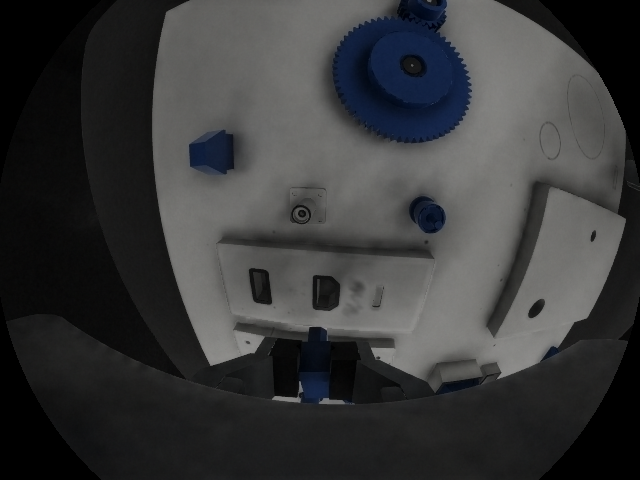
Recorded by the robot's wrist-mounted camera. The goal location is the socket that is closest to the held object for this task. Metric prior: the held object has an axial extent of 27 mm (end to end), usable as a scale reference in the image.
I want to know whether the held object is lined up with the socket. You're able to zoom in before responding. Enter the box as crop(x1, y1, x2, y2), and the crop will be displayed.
crop(260, 260, 420, 420)
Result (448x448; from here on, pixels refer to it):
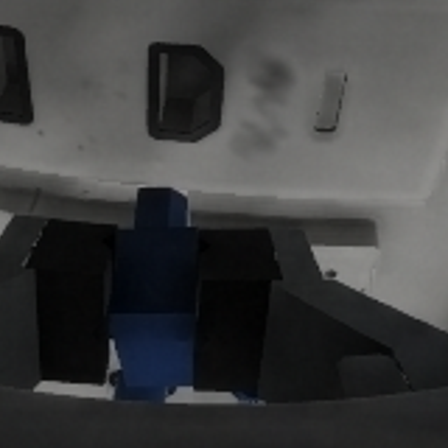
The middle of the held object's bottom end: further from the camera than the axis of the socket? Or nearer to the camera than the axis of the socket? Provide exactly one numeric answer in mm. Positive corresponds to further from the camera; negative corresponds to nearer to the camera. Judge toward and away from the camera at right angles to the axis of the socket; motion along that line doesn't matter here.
12
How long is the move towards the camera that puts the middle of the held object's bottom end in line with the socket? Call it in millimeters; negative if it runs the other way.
12
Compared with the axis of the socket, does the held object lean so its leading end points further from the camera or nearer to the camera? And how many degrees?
2° further
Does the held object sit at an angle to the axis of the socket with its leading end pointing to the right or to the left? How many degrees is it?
5° left
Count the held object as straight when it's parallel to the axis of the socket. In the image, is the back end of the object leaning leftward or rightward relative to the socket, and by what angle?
Rightward, 5°
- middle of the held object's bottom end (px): [167, 223]
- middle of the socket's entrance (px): [184, 95]
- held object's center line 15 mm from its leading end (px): [163, 290]
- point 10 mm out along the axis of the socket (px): [178, 128]
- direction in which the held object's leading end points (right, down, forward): [0.04, -0.36, 0.93]
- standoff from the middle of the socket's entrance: 22 mm
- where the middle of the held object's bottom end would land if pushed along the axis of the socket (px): [181, 142]
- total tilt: 5°
